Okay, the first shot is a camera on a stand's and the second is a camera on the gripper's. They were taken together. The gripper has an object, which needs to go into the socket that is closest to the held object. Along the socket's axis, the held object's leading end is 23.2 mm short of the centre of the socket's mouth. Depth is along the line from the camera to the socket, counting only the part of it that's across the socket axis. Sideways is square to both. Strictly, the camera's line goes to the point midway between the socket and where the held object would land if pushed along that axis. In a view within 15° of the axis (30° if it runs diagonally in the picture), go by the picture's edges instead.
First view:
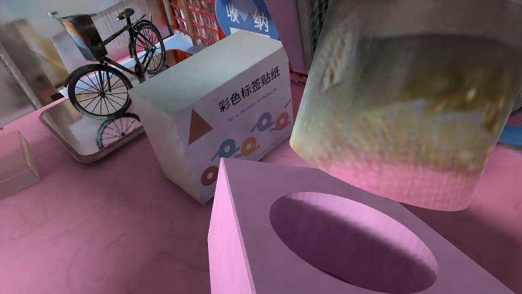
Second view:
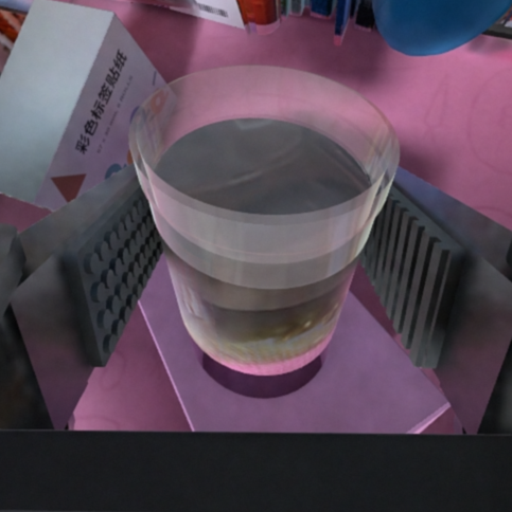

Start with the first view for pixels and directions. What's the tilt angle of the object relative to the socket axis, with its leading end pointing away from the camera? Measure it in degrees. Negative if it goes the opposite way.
-1

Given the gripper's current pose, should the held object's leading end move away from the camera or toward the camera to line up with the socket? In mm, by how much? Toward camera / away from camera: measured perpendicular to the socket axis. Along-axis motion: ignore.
away, 2.7 mm

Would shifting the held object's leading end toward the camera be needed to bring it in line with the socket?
no

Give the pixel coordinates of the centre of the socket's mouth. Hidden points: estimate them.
(348, 230)

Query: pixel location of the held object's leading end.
(369, 167)

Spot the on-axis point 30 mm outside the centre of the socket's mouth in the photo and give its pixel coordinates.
(373, 143)

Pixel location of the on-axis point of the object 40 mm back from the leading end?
(419, 31)

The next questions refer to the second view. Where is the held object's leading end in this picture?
(257, 294)

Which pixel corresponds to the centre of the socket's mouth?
(258, 321)

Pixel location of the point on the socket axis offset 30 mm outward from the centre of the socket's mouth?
(254, 276)

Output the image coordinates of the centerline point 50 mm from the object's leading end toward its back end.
(259, 173)

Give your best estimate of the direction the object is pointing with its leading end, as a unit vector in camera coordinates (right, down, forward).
[0.01, 0.66, 0.75]

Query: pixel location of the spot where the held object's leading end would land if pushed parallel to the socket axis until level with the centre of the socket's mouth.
(259, 327)

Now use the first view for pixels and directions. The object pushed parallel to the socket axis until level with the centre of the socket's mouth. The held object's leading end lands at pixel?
(349, 234)

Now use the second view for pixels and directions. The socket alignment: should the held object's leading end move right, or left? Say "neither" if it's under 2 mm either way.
neither

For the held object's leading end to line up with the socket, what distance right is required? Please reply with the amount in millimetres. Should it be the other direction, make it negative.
-0.5
